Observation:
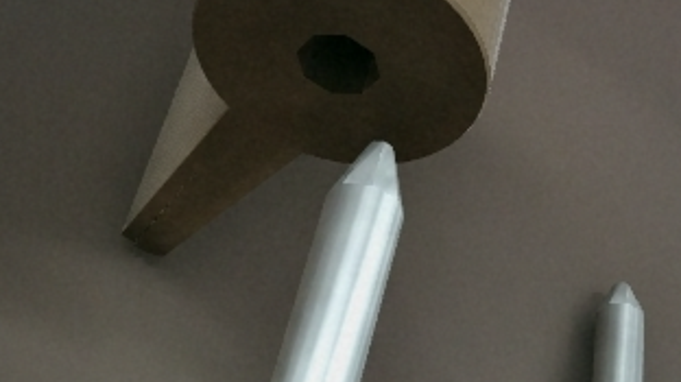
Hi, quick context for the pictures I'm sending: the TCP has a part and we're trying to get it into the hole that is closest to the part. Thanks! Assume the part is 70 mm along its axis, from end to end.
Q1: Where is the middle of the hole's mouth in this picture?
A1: (338, 64)

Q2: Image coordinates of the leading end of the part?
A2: (381, 146)

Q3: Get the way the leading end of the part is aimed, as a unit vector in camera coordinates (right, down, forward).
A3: [0.23, -0.86, 0.46]

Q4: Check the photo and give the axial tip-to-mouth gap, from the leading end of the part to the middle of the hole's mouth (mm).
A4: 8.4

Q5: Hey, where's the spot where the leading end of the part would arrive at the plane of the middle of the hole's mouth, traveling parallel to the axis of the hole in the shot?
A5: (399, 83)

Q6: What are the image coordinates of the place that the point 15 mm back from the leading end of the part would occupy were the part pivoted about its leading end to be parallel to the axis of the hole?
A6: (348, 269)

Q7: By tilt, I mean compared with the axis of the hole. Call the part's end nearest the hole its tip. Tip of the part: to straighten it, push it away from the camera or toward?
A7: Away

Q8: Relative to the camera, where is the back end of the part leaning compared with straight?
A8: Away from the camera
